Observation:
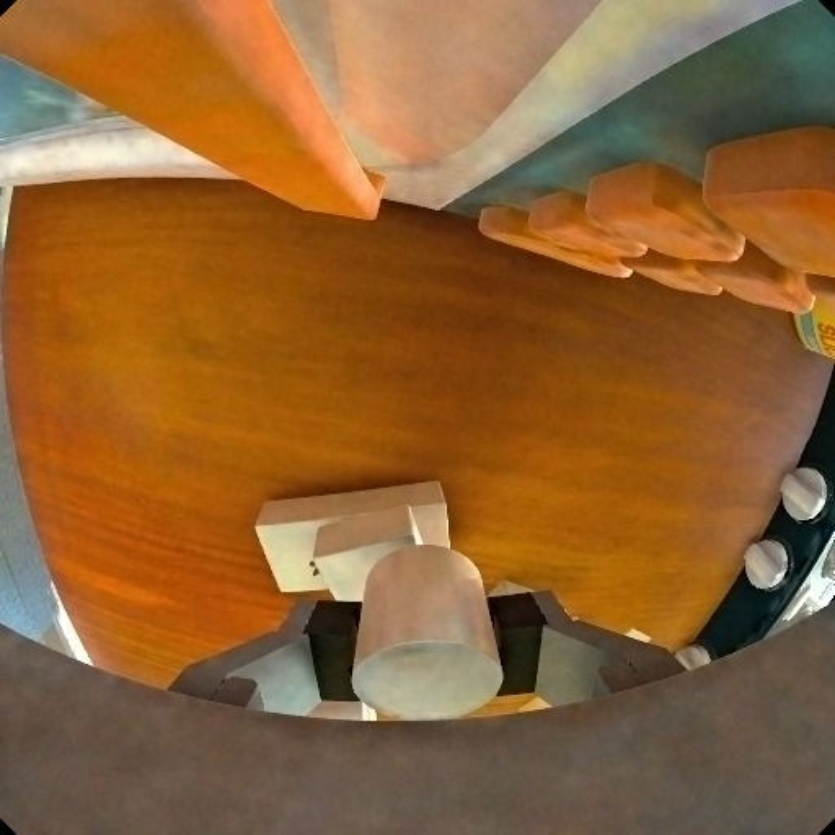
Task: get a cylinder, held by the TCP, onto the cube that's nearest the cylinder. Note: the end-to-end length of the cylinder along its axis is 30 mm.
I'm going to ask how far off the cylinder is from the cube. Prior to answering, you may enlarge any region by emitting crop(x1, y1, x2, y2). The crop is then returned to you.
crop(180, 400, 580, 800)
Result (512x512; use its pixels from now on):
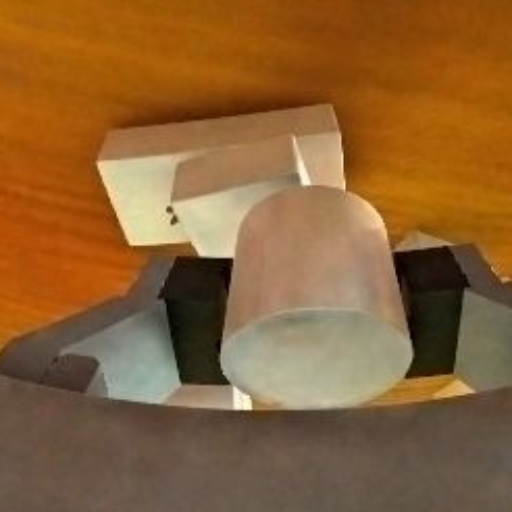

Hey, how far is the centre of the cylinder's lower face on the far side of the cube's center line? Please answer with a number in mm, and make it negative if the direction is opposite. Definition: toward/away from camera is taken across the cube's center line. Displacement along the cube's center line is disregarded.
-10.4

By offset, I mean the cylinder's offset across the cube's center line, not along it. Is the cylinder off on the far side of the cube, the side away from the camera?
No

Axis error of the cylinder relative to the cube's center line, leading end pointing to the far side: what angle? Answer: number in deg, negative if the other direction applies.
5

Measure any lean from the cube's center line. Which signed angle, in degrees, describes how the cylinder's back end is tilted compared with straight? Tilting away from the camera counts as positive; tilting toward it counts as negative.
-5°

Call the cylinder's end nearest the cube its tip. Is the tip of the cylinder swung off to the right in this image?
Yes.

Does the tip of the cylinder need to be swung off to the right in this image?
No.

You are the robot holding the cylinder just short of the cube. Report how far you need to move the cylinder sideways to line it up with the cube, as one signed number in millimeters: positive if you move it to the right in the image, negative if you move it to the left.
-11.9 mm
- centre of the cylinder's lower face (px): (311, 243)
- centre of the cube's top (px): (253, 234)
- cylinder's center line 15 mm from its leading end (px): (314, 299)
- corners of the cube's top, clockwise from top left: (167, 202), (299, 170), (332, 259), (216, 286)
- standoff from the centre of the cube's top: 14.4 mm
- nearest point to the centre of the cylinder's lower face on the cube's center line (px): (255, 282)
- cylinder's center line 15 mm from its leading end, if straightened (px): (322, 303)
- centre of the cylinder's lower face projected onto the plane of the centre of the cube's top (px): (304, 196)
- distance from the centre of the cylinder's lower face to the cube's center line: 15.8 mm
